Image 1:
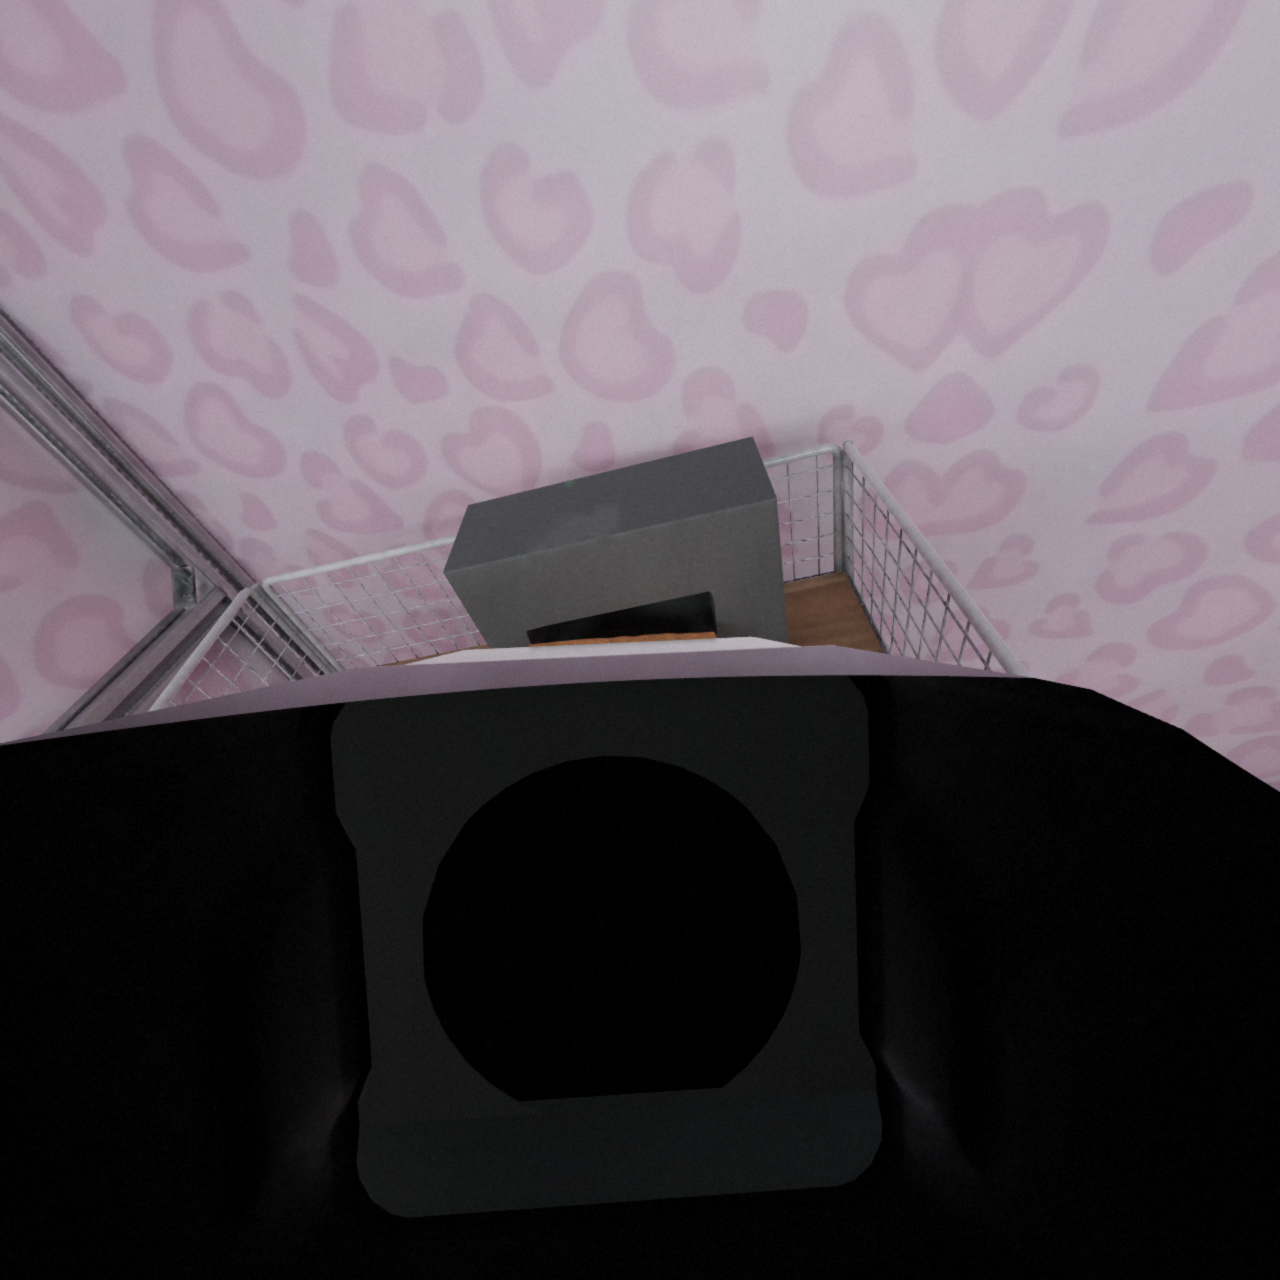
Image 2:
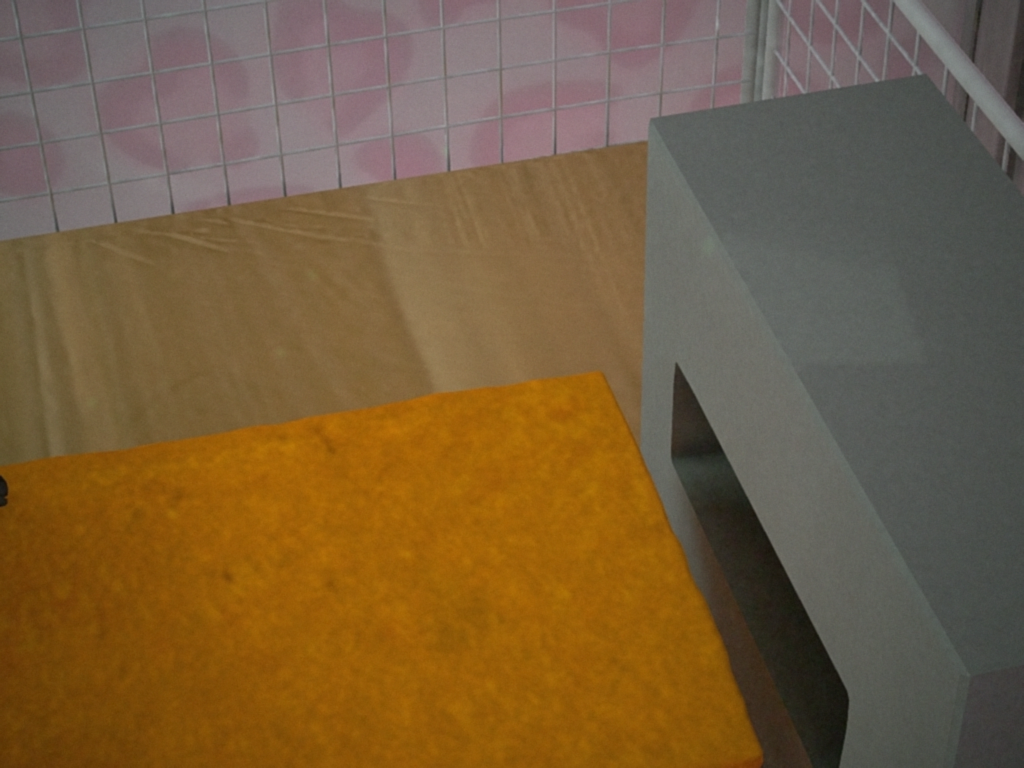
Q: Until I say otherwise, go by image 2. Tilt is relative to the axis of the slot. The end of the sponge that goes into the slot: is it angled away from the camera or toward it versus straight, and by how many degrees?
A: Away from the camera, 4°

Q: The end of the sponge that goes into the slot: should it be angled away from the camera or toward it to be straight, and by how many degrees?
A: Toward the camera, 4°
